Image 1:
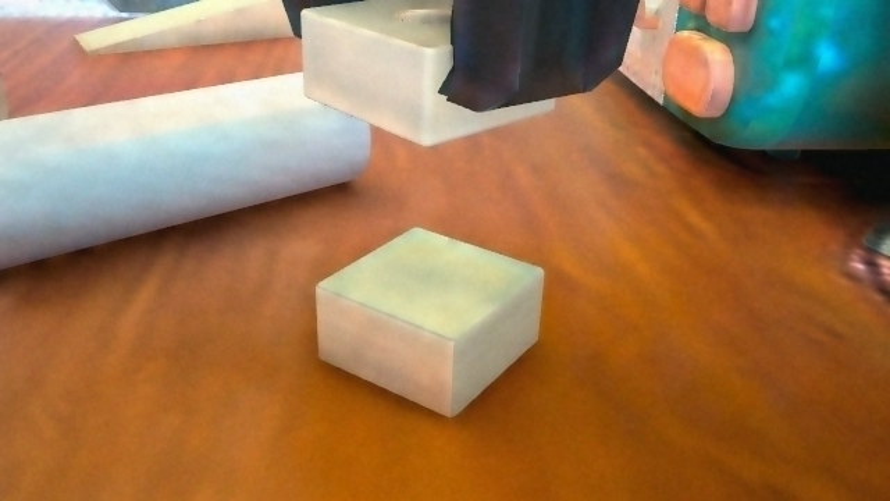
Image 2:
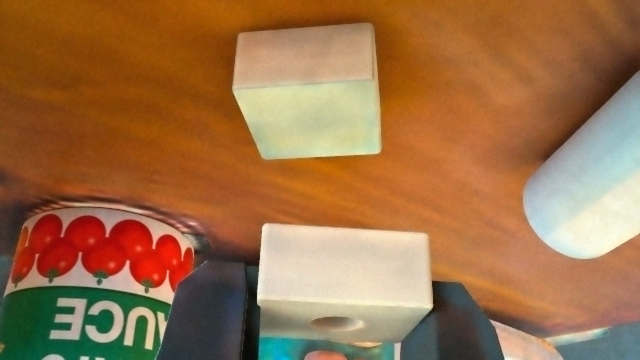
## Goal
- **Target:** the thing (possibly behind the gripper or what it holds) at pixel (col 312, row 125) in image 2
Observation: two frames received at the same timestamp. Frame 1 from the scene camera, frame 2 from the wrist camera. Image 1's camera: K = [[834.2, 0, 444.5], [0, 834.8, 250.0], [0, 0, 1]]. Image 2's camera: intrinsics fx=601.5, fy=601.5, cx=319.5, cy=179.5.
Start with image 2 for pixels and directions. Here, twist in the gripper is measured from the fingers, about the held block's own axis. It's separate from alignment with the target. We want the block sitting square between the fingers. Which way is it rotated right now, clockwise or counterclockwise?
Right now it's rotated counterclockwise, by 3°.
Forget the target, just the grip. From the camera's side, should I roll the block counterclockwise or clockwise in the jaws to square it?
clockwise
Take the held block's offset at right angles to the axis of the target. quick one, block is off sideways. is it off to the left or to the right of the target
to the right
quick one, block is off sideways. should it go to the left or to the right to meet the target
to the left
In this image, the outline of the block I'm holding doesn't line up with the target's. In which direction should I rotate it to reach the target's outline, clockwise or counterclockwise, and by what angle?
Counterclockwise, 12°.
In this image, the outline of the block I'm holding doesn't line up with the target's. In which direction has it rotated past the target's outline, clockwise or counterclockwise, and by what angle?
Clockwise, 12°.
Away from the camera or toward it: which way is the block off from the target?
away
